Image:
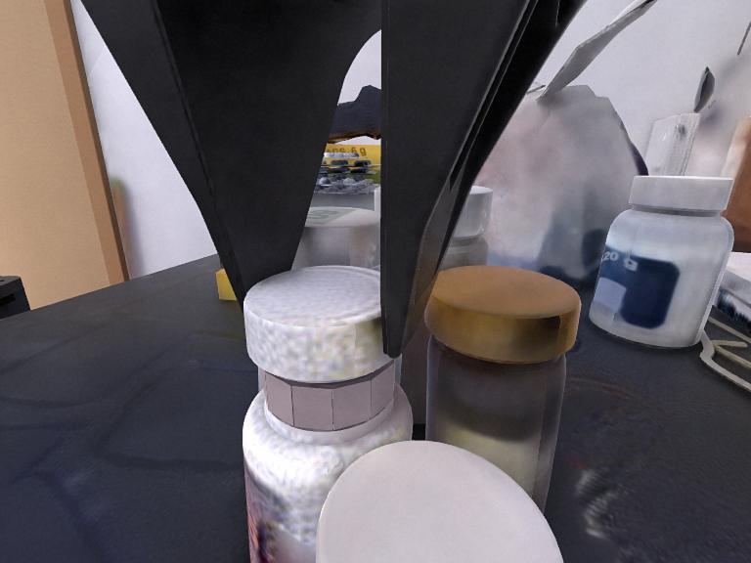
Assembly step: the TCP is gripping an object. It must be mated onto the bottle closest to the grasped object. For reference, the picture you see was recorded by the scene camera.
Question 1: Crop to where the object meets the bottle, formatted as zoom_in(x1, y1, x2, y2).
zoom_in(210, 210, 440, 440)
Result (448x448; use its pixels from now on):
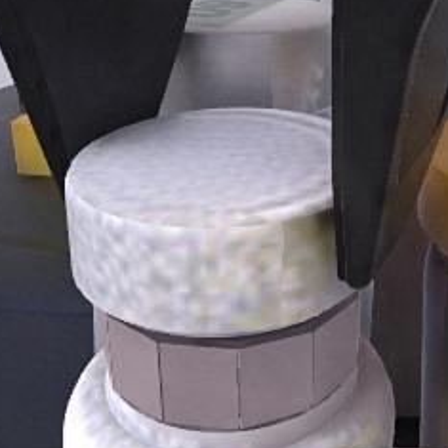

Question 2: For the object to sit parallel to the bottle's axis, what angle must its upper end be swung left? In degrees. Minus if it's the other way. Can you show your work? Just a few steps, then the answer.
Lower end at (228, 255)
10 mm back along its center line: (225, 181)
If it were straight, that would be at (226, 180)
The difference has a component of 0.8 px left
At about 8.5 px/mm, that's 0.8 / 8.5 = 0.1 mm
Its upper end leans asin(0.1 / 10) = 1° that way, so its lower end points right
So: -1

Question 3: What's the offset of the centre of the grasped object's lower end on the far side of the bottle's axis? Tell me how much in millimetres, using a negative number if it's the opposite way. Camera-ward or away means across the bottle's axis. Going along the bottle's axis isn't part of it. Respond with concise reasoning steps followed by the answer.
Lower end at (228, 255), bottle at (232, 270)
Gap along the axis ≈ 1.0 mm
Pushed straight on, it lands at (228, 263)
Its miss has a component of 7.8 px farther from the camera
Scale that way ≈ 4.0 px/mm
Offset = 7.8 / 4.0 = 2.0 mm
So: 2.0

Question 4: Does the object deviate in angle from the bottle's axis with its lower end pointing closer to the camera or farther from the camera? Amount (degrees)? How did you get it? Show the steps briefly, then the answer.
Lower end at (228, 255)
10 mm back along its center line: (225, 181)
If it were straight, that would be at (226, 180)
The difference has a component of 0.4 px closer to the camera
At about 3.18 px/mm, that's 0.4 / 3.18 = 0.1 mm
Its upper end leans asin(0.1 / 10) = 1° that way, so its lower end points farther from the camera
So: 1 degree farther
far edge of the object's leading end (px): (227, 194)
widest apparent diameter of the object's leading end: 302 px
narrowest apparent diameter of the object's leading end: 150 px
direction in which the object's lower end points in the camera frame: [-0.01, 0.94, 0.34]
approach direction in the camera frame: [-0.02, 0.95, 0.32]
